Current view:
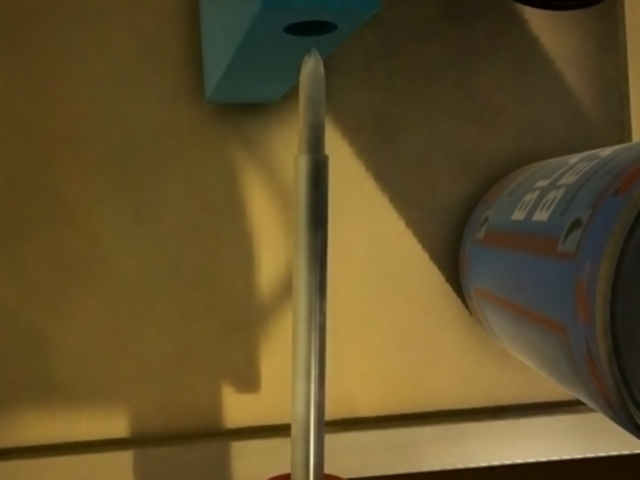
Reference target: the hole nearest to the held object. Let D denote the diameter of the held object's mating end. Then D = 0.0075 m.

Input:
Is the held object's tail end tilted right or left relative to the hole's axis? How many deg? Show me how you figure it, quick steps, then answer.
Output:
Leading end at (312, 47)
50 mm back along its center line: (309, 284)
If it were straight, that would be at (325, 286)
The difference has a component of 15.8 px left
At about 4.67 px/mm, that's 15.8 / 4.67 = 3.4 mm
Its tail end leans asin(3.4 / 50) = 4° that way, so its leading end points right
So: left, 4°
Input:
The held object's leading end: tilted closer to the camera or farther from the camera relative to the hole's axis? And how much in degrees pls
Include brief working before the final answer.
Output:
Leading end at (312, 47)
50 mm back along its center line: (309, 284)
If it were straight, that would be at (325, 286)
The difference has a component of 1.9 px farther from the camera
At about 0.51 px/mm, that's 1.9 / 0.51 = 3.7 mm
Its tail end leans asin(3.7 / 50) = 4° that way, so its leading end points closer to the camera
So: closer, 4°
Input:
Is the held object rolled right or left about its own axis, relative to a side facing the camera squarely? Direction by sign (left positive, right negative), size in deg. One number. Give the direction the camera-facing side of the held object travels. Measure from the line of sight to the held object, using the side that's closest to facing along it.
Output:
-16
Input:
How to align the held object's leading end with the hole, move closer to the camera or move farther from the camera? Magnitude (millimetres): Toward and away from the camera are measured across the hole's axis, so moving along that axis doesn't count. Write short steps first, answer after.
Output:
Leading end at (312, 47), hole at (310, 28)
Gap along the axis ≈ 5.2 mm
Pushed straight in, it lands at (311, 22)
Its miss has a component of 6.2 px closer to the camera
Scale that way ≈ 1.38 px/mm
Offset = 6.2 / 1.38 = 4.5 mm
So: farther, 4.5 mm
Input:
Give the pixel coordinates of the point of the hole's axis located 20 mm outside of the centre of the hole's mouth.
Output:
(315, 122)
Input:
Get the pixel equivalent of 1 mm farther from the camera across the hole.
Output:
1.3
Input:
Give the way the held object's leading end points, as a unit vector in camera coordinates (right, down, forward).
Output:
[0.01, -0.99, -0.11]
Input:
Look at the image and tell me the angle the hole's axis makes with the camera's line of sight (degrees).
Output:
74°
